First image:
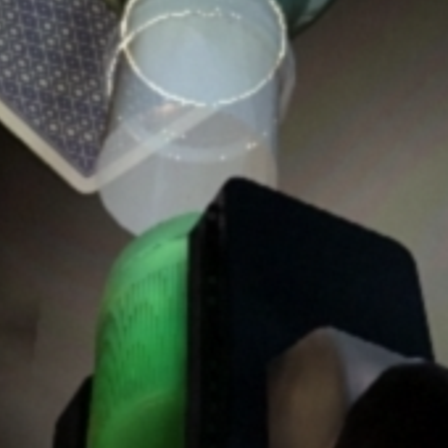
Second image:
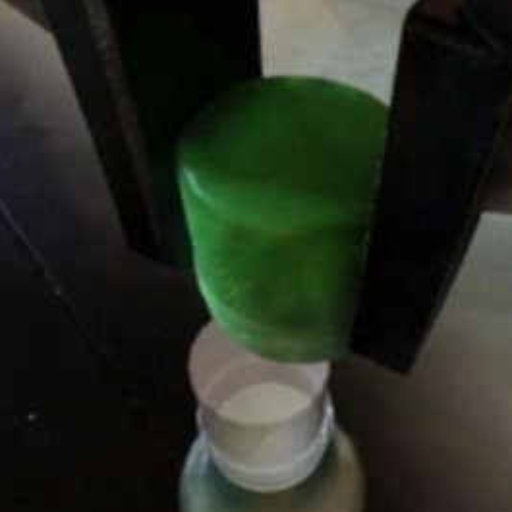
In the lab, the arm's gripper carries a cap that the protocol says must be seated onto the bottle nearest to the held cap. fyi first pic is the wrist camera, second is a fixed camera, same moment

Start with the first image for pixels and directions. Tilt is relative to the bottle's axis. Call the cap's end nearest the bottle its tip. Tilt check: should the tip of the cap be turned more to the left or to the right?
right
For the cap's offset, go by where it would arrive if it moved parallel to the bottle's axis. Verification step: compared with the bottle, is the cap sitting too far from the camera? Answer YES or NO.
YES
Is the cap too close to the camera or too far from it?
Too far
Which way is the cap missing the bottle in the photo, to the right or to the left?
It's missing it to the right.
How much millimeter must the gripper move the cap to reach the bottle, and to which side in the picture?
5.1 mm to the left
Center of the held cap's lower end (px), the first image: (221, 298)
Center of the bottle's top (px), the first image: (186, 180)
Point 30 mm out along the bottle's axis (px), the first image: (161, 384)
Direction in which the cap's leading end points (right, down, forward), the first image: [-0.05, -0.52, 0.85]
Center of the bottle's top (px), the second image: (260, 360)
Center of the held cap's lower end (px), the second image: (300, 285)
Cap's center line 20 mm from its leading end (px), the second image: (302, 163)
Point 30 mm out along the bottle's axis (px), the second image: (245, 221)
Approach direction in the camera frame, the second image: [-0.10, 0.48, 0.87]
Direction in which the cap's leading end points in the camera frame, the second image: [-0.09, 0.53, 0.84]
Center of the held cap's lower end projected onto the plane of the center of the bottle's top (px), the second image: (299, 333)
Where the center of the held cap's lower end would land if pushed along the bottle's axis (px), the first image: (227, 221)
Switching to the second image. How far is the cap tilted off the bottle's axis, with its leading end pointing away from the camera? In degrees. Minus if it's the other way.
-3
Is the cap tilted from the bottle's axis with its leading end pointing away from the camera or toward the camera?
Toward
